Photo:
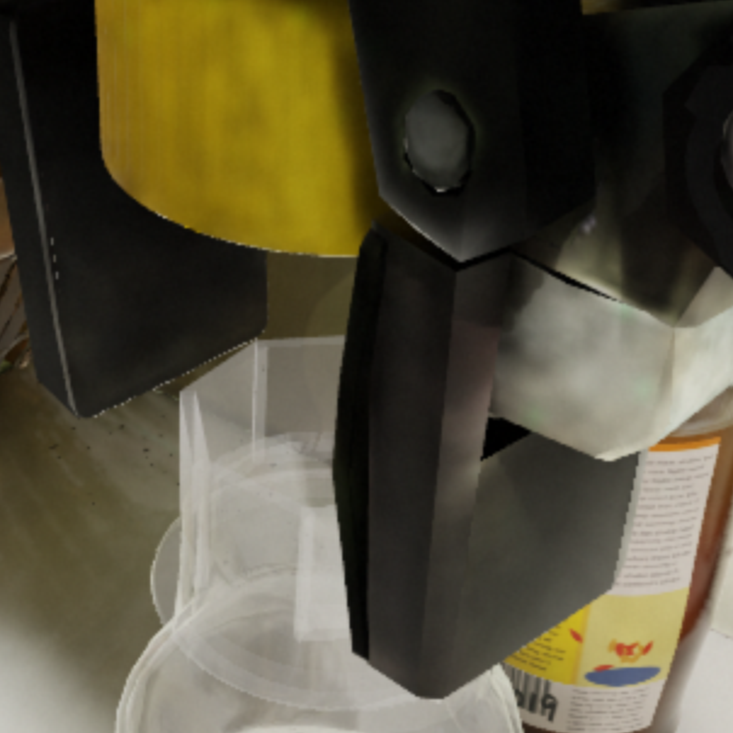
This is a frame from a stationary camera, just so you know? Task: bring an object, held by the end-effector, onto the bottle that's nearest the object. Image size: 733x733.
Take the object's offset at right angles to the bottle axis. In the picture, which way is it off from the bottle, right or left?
left

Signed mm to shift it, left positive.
-1.2 mm

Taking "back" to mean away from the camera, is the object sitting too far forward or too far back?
too far forward

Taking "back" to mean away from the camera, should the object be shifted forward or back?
back

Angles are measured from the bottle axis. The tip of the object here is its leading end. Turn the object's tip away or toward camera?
toward
